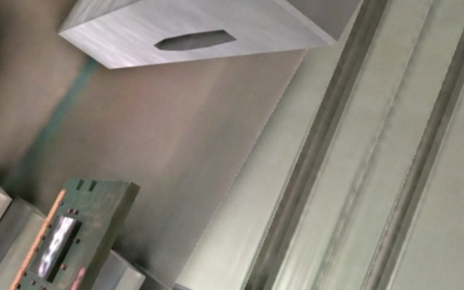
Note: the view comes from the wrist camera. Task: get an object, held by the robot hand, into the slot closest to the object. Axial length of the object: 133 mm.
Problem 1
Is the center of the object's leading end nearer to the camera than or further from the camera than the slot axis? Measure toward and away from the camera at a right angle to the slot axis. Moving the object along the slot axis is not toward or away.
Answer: nearer
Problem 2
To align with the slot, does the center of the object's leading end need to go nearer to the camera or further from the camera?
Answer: further
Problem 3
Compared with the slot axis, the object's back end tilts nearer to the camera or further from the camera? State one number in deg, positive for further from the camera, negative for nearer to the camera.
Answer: -6
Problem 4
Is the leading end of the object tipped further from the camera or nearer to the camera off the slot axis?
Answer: further
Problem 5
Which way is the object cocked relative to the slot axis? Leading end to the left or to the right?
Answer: left
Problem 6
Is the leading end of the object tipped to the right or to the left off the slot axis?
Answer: left
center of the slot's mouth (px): [188, 42]
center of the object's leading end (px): [99, 181]
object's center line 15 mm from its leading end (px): [52, 272]
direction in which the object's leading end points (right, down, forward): [0.43, -0.86, 0.28]
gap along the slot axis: 27.6 mm
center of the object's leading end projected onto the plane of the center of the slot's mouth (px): [188, 34]
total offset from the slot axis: 4.2 mm
